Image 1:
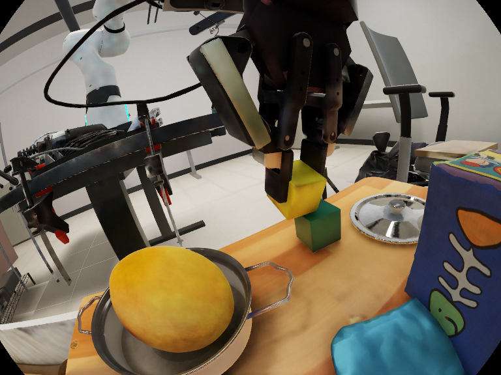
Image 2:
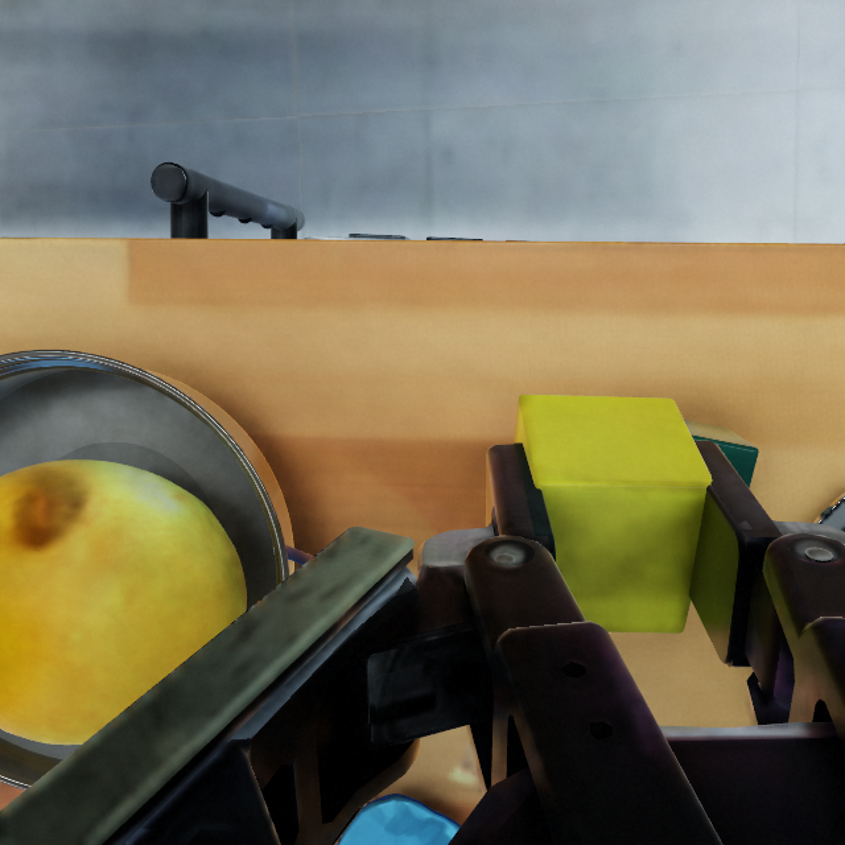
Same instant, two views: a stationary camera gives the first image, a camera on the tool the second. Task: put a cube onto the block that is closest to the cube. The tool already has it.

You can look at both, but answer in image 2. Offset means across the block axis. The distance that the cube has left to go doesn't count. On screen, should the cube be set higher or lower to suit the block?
lower
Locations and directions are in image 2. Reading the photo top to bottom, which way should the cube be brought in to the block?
Toward the bottom
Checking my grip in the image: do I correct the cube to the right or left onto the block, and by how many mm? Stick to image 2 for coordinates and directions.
Right, 17.0 mm
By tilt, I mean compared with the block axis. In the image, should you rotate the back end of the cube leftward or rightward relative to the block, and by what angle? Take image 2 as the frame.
Leftward, 5.8°
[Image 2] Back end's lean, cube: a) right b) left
a
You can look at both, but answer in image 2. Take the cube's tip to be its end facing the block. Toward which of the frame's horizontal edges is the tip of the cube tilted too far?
Toward the top edge
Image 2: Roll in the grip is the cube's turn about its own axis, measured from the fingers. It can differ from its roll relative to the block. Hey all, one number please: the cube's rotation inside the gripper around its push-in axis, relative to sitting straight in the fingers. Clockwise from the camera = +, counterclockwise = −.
2.9°
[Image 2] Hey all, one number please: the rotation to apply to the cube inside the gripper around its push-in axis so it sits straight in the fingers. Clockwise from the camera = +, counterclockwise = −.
-2.9°
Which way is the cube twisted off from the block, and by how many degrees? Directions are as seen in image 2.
Counterclockwise, 8.4°
